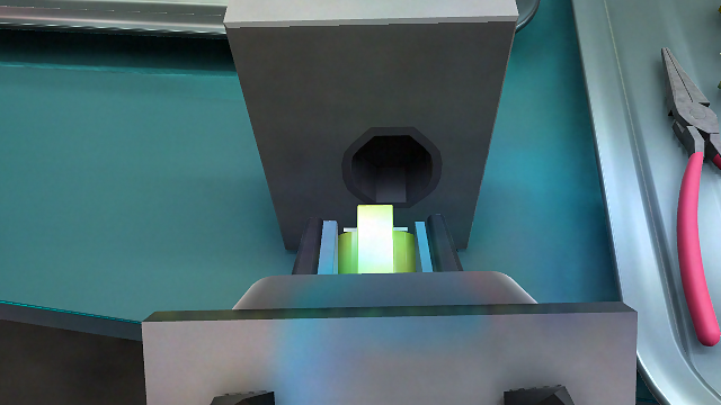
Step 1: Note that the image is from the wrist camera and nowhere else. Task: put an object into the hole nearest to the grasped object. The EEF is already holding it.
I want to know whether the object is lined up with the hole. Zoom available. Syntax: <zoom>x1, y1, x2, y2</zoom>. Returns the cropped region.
<zoom>220, 40, 480, 300</zoom>
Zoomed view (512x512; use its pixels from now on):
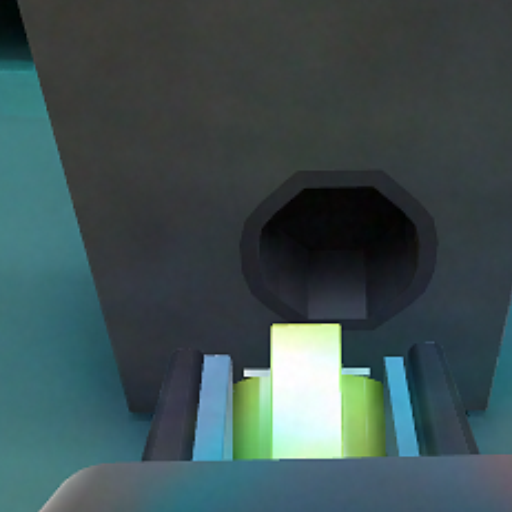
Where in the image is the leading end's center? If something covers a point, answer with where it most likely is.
(306, 364)
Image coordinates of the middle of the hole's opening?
(338, 257)
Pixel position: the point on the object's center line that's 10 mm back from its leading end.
(307, 441)
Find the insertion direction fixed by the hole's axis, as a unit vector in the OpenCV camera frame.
[0.01, -0.81, 0.59]
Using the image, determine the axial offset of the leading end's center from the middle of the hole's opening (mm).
22.2 mm
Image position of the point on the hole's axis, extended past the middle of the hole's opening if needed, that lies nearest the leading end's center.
(341, 391)
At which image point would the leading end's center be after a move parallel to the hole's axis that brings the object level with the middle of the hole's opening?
(306, 229)
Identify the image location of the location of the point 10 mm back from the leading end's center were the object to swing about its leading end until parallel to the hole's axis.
(307, 434)
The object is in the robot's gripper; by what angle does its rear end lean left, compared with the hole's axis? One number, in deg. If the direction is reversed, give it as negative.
0
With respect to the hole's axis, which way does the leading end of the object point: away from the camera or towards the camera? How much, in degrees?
Towards, 12°
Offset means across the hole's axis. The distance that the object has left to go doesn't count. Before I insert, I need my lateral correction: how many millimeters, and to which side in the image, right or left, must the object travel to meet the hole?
4.3 mm, right
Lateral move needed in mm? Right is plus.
4.3 mm
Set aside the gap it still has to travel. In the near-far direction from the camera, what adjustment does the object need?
Move it farther from the camera.
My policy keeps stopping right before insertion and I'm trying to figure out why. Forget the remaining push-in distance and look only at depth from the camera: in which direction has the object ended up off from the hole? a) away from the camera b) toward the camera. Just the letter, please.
b
